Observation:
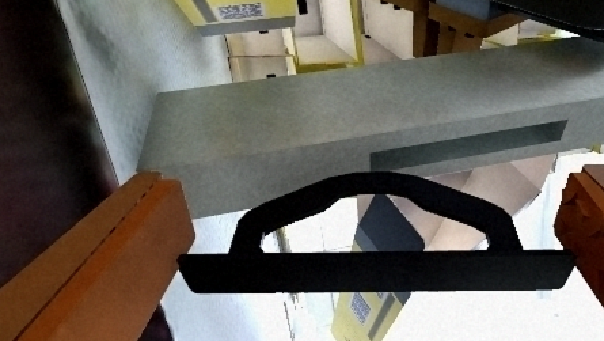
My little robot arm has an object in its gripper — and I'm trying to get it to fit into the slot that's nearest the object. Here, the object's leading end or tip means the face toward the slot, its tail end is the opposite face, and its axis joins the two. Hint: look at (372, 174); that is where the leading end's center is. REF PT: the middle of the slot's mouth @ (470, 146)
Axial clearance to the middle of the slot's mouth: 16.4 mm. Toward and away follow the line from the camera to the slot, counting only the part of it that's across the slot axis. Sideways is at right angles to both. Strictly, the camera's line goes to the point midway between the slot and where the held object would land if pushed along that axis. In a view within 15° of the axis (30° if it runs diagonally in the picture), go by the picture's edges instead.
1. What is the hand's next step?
Swing the object's tail end 12 degrees right and 7 degrees away from the camera, pivoting on its leading end. Shift the object 22.8 mm right and 24.3 mm away from the camera. Then slide it straight in.
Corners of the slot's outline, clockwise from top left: (369, 152), (568, 119), (560, 140), (370, 174)
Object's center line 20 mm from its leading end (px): (374, 252)
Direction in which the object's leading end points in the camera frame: [0.00, -0.68, 0.73]
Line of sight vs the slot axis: 47 degrees
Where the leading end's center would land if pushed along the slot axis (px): (355, 129)
